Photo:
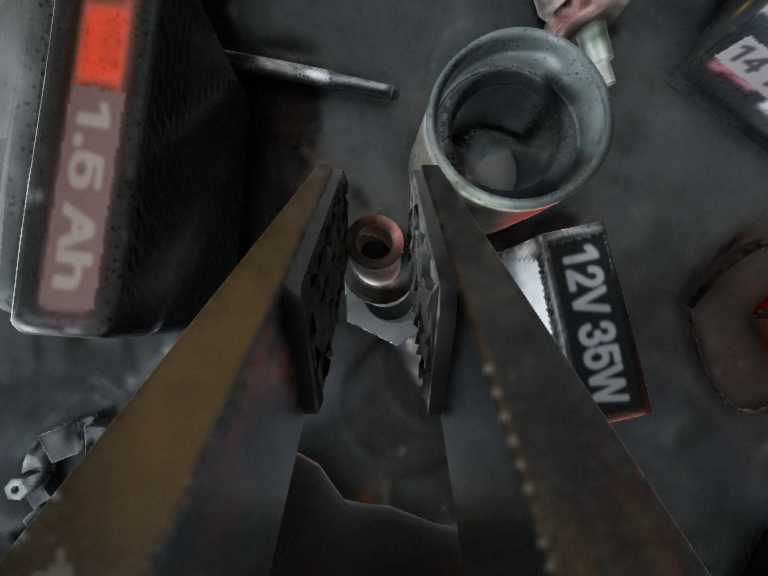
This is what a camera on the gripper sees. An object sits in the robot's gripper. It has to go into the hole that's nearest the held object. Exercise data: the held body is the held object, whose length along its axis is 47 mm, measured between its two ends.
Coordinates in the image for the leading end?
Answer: [384, 278]
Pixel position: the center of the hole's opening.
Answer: [394, 290]
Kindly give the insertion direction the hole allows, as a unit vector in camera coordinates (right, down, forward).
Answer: [-0.06, 0.05, 1.00]
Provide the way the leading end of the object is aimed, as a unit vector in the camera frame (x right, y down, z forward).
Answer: [0.05, 0.14, 0.99]
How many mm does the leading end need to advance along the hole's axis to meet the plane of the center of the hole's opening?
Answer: Unclear from nearly end-on: roughly 2 to 17 mm. A side view would help.
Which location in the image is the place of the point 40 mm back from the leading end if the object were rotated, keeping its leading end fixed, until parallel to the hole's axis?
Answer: [394, 266]
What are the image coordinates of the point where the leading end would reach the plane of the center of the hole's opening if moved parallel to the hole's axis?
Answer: [382, 280]
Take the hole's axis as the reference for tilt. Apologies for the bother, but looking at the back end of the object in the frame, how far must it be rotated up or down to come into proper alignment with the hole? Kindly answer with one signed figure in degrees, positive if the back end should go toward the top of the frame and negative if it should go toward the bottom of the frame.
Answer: -5°
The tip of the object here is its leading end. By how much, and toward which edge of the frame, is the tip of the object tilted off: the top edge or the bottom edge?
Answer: 5° toward the bottom edge
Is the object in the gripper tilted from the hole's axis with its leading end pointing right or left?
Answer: right
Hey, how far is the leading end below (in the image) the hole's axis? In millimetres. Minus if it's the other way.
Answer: -3.6
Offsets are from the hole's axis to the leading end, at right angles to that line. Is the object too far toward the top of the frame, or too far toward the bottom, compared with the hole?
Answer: Too far toward the top
